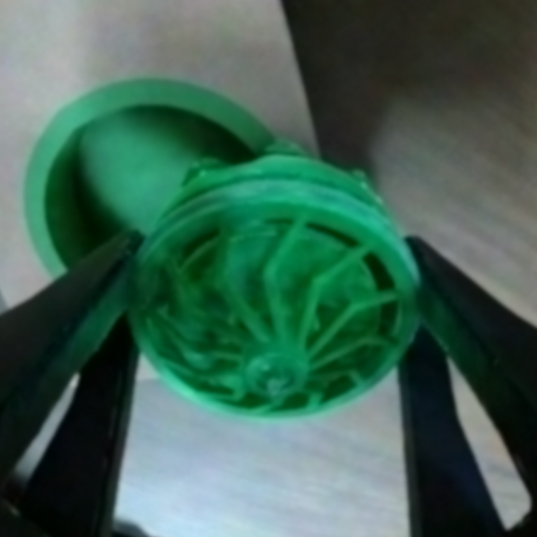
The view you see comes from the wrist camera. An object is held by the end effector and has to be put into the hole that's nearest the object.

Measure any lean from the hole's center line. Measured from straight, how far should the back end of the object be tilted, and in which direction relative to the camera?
3°, toward the camera

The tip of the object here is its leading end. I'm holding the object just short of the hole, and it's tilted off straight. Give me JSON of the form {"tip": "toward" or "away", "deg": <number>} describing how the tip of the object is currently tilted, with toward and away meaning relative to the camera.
{"tip": "toward", "deg": 3}

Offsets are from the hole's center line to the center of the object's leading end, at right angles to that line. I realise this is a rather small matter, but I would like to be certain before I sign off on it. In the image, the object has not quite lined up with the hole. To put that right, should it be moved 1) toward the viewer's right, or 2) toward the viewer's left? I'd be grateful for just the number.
2
